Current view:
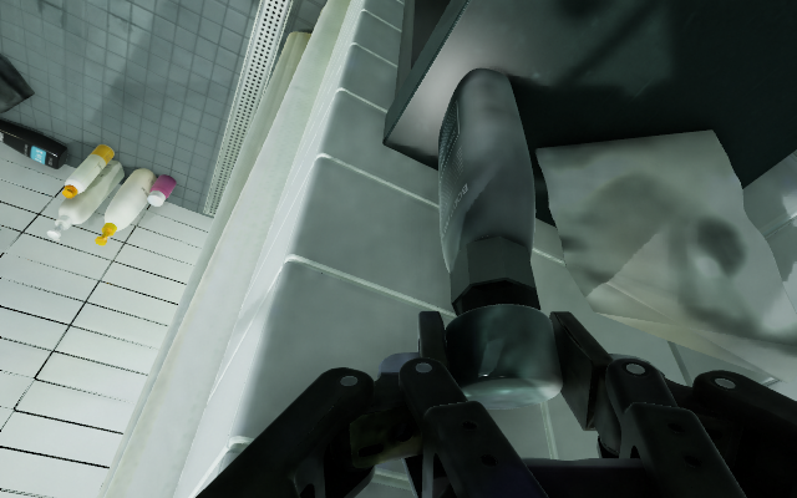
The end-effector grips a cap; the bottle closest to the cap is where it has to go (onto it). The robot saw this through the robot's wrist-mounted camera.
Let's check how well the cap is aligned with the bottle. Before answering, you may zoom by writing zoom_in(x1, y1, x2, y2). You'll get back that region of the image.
zoom_in(390, 240, 570, 420)
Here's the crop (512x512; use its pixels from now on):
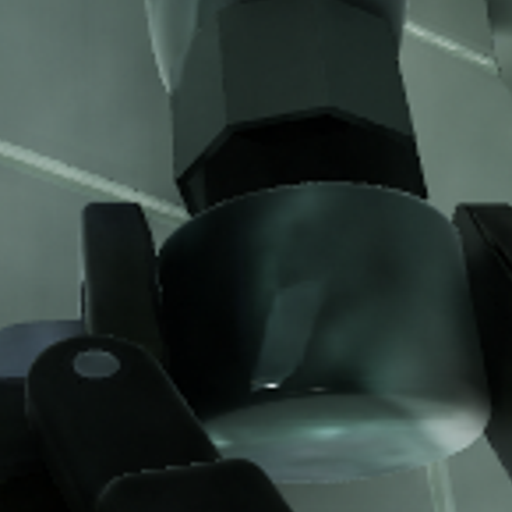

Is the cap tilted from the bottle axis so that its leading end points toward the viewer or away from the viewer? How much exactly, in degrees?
12.1° toward

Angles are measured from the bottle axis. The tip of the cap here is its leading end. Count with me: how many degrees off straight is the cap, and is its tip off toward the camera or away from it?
12.1 degrees, toward the camera.
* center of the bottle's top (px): (303, 191)
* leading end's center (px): (302, 245)
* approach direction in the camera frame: [0.04, -0.70, 0.71]
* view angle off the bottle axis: 52.3°

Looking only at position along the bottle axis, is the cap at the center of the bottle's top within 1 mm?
no
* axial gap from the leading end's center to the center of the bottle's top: 8.0 mm
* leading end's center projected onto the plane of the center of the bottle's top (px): (295, 191)
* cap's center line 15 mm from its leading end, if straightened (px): (317, 356)
